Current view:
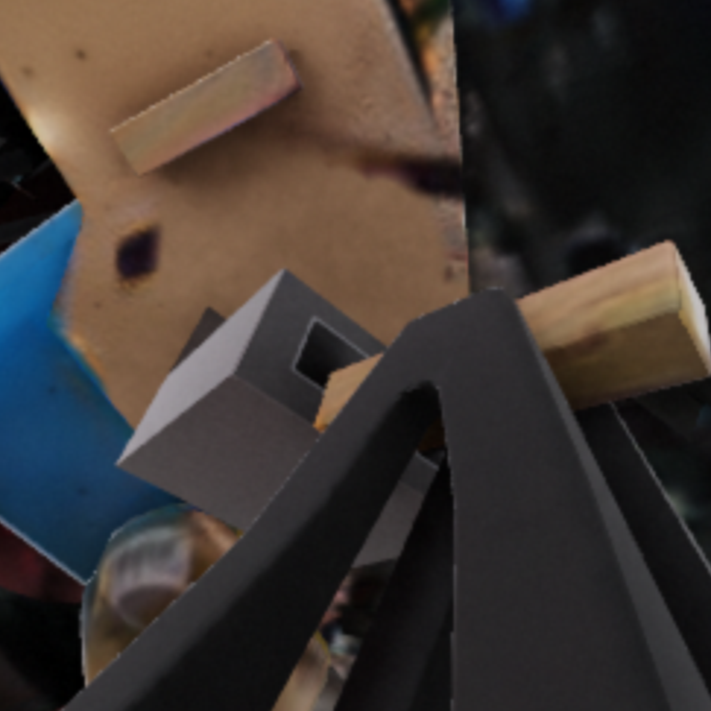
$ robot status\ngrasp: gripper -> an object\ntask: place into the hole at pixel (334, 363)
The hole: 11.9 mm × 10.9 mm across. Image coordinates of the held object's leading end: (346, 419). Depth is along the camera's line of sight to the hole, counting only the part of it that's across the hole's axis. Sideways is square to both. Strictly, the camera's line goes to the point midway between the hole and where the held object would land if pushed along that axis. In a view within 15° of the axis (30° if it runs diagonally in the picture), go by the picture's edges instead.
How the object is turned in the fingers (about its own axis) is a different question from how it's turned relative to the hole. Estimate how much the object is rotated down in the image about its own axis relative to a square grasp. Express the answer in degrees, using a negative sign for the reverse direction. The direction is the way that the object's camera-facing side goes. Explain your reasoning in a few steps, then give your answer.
Across its leading end, its midline runs from (320, 398) to (369, 439)
Square in the fingers, that would run from (320, 399) to (370, 438)
So it's rolled about 2° up in the image
So: -2
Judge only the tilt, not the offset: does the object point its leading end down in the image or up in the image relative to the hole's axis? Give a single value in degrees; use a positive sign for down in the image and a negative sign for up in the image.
-8
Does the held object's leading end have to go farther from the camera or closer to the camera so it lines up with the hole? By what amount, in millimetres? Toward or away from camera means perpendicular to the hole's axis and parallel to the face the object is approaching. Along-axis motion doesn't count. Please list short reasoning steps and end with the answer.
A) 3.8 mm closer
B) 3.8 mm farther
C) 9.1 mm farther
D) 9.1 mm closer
Leading end at (346, 419), hole at (334, 363)
Gap along the axis ≈ 5.7 mm
Pushed straight in, it lands at (324, 431)
Its miss has a component of 43.3 px closer to the camera
Scale that way ≈ 4.75 px/mm
Offset = 43.3 / 4.75 = 9.1 mm
So: C
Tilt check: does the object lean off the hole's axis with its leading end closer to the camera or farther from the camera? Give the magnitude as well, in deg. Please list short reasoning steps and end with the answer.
If it were straight, the object would be seen about 42° from end-on
It's seen about 49° from end-on
Its rear end leans 49 - 42 = 7° farther from the camera, so its leading end points closer to the camera
So: 7° closer
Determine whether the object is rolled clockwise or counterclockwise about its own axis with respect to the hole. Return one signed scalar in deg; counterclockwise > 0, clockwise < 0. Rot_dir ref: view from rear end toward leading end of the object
1
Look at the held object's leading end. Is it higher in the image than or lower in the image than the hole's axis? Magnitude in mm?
8.3 mm lower
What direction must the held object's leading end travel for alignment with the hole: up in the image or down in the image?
up
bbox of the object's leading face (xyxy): [311, 371, 376, 467]
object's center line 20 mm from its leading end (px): (459, 382)
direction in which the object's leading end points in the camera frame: [-0.78, 0.25, 0.58]
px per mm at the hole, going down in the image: 6.2
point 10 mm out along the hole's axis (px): (372, 339)
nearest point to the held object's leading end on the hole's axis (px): (355, 350)
